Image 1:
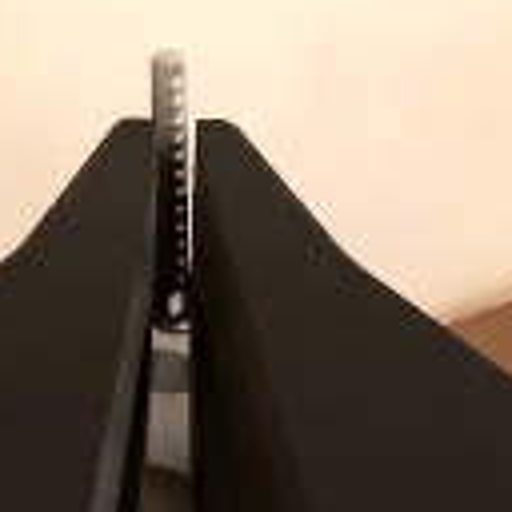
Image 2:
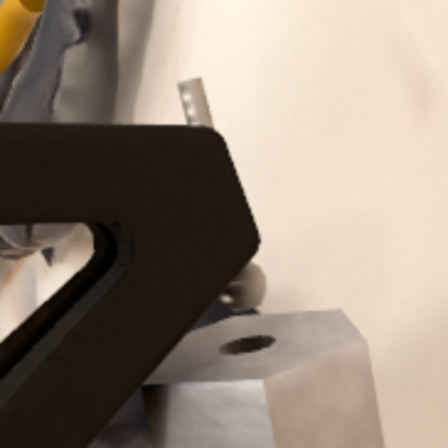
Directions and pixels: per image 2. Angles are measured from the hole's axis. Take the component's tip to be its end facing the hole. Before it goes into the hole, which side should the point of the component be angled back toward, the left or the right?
It should be angled back toward the left.

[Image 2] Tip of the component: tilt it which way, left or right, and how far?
3° to the left

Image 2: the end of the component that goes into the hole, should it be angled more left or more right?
left

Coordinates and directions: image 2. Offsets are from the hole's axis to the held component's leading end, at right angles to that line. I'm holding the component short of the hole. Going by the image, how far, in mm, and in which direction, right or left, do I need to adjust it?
0.8 mm, left

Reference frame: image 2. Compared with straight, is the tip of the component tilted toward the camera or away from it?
The tip is tilted 5° toward the camera.
